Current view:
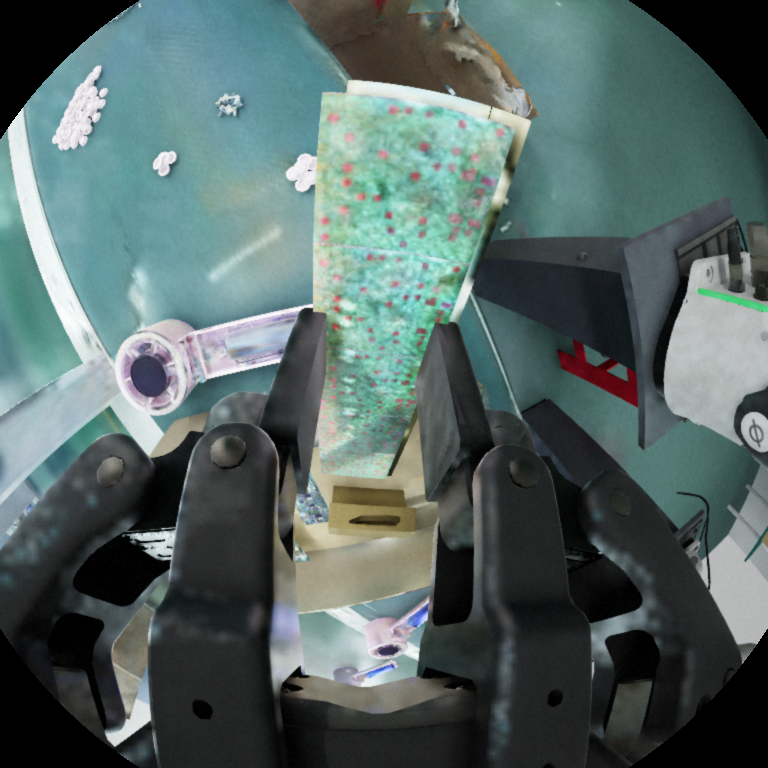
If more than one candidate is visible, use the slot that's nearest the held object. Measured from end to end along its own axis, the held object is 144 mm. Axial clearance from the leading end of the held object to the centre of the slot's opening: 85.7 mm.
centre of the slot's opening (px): [374, 519]
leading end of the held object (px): [356, 473]
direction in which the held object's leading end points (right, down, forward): [-0.14, 0.61, 0.78]
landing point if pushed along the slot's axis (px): [349, 513]

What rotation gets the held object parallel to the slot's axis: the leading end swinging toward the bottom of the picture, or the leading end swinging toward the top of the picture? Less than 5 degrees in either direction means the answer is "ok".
ok

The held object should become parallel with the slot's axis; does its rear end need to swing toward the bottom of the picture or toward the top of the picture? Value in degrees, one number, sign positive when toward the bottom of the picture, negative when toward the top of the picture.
1

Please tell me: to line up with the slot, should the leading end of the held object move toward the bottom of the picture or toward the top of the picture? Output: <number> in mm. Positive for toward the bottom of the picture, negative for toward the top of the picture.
4.3

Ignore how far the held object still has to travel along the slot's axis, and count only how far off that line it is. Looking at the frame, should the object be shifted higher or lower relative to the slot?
Lower
